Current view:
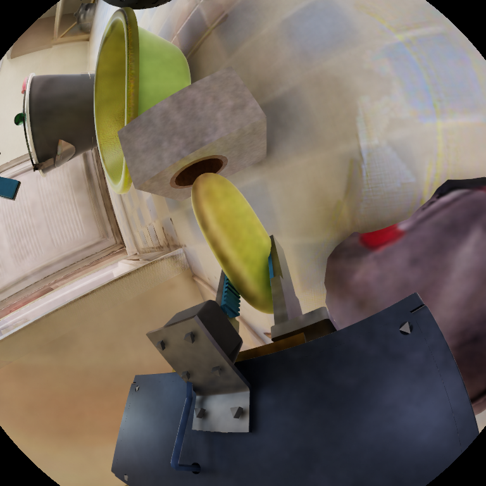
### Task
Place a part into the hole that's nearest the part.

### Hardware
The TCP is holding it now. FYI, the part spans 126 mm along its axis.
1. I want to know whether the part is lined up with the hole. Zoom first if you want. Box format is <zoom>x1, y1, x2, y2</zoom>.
<zoom>110, 100, 320, 310</zoom>
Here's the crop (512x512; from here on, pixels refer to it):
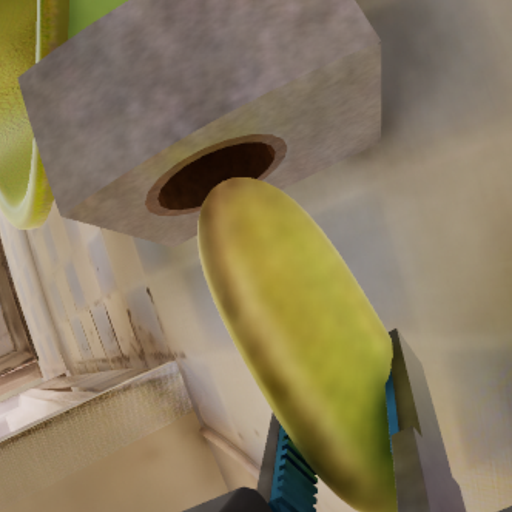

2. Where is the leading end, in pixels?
(224, 185)

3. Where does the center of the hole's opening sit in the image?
(217, 178)

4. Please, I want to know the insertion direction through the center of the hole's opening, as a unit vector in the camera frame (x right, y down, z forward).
[-0.43, -0.90, -0.02]

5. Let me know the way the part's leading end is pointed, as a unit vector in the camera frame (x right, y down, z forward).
[-0.49, -0.87, 0.06]

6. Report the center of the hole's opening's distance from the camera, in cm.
17.8 cm

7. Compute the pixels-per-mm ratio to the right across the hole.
2.9

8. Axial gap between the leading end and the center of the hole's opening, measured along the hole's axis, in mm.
3.5 mm

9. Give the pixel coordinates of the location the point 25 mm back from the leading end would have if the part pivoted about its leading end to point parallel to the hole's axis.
(254, 249)

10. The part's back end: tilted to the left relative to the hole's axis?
No

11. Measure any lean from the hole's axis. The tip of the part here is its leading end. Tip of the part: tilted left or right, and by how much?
Left by 4°

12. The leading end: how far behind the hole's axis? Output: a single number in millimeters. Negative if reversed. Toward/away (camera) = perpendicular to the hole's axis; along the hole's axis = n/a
+0.6

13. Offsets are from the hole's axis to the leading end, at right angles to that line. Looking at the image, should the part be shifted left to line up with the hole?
Yes

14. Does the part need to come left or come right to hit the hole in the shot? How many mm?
Left, 1.0 mm

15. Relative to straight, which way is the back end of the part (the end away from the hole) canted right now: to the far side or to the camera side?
Camera side

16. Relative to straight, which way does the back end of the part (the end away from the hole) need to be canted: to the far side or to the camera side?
Far side
